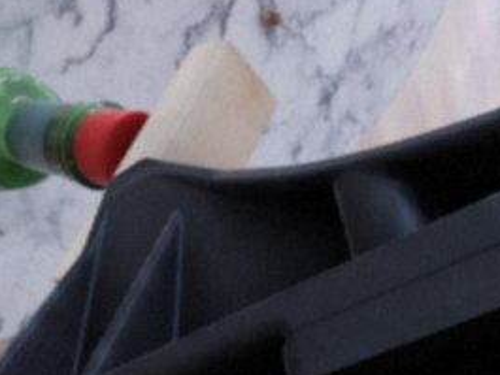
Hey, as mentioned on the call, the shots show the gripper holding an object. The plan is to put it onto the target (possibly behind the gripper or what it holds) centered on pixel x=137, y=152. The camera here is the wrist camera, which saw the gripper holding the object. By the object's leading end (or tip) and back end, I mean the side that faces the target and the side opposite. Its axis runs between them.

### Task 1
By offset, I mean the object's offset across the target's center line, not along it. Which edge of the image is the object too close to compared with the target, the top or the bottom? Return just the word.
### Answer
bottom

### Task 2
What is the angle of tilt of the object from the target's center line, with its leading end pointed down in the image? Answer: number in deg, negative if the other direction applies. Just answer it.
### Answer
9

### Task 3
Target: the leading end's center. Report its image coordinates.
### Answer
[157, 181]

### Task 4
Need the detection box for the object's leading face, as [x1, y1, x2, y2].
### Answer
[49, 46, 241, 331]

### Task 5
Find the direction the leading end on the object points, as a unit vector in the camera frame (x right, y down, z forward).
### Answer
[-0.65, 0.02, 0.76]

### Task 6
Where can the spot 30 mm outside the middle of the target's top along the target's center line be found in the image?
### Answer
[209, 164]

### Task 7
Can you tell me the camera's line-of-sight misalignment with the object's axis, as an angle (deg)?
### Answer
39°

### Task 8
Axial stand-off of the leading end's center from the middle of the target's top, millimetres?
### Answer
11.9 mm

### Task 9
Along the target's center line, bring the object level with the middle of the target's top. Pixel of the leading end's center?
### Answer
[132, 176]
